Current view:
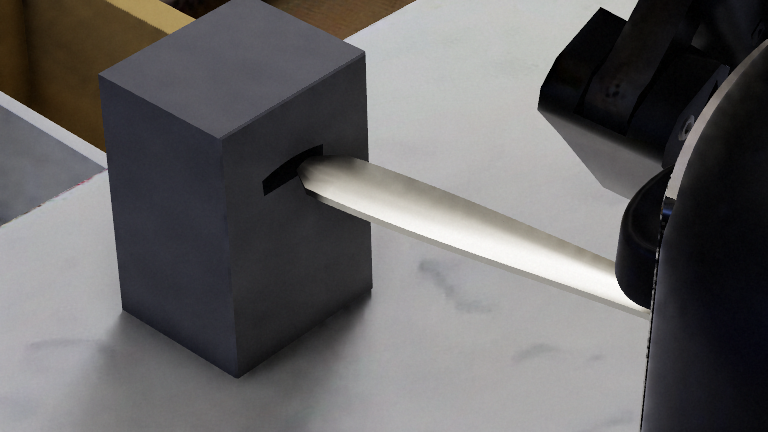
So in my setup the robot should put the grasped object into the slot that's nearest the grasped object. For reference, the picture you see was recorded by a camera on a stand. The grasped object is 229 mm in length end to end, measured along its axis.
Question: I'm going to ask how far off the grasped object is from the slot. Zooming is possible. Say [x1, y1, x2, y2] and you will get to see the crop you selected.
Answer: [230, 0, 570, 340]
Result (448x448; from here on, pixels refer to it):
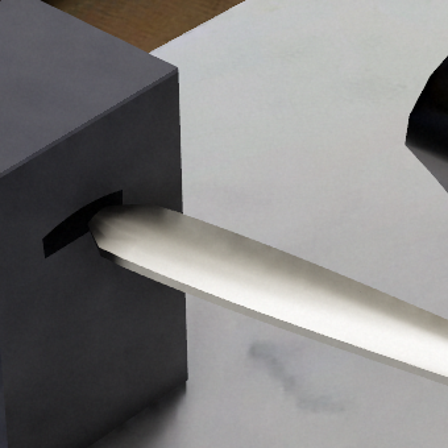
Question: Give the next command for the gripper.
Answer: Swing the grasped object's rear end 6.1° toward the bottom of the picture and 7.1° toward the viewer, pivoting on its leading end. Move the grasped object 1.8 mm toward the bottom of the picture and 1.6 mm away from the viewer. Then guide it straight in.
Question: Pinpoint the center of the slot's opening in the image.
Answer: (83, 220)
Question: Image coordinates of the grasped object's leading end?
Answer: (97, 217)
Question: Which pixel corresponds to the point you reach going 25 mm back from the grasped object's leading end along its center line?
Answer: (215, 262)
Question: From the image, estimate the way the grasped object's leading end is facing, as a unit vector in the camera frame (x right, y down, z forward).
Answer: [-0.83, -0.32, 0.45]
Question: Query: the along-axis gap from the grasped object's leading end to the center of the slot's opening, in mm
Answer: 3.6
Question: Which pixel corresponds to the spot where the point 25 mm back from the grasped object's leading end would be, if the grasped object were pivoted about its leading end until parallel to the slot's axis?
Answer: (200, 272)
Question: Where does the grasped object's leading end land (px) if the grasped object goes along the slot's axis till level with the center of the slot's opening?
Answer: (83, 209)
